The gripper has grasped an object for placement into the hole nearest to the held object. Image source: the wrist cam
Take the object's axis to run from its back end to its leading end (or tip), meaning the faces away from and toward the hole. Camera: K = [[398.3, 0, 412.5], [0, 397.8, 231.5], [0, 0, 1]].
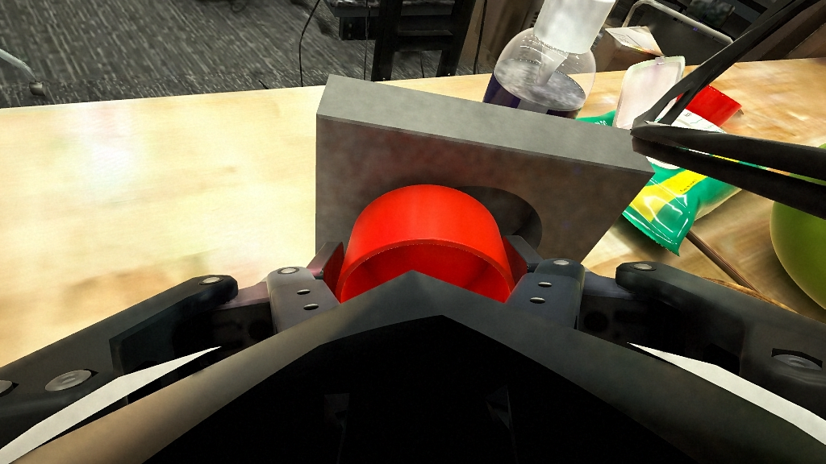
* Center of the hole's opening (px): [467, 240]
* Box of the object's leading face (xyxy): [353, 182, 498, 292]
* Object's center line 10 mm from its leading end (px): [425, 260]
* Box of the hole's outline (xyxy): [394, 185, 542, 281]
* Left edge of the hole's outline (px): [394, 243]
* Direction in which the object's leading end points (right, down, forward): [0.02, -0.63, 0.77]
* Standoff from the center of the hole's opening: 6.0 mm
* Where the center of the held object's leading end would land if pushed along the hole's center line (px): [425, 232]

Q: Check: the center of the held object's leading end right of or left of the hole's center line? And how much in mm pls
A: Left, 17.5 mm

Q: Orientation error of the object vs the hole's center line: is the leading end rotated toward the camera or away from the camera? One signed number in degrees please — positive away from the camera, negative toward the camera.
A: +9

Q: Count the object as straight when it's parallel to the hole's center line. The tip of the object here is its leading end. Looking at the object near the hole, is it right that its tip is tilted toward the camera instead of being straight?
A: No

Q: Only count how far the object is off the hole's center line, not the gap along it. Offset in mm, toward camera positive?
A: 5.9 mm

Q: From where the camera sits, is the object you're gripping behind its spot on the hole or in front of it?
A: In front
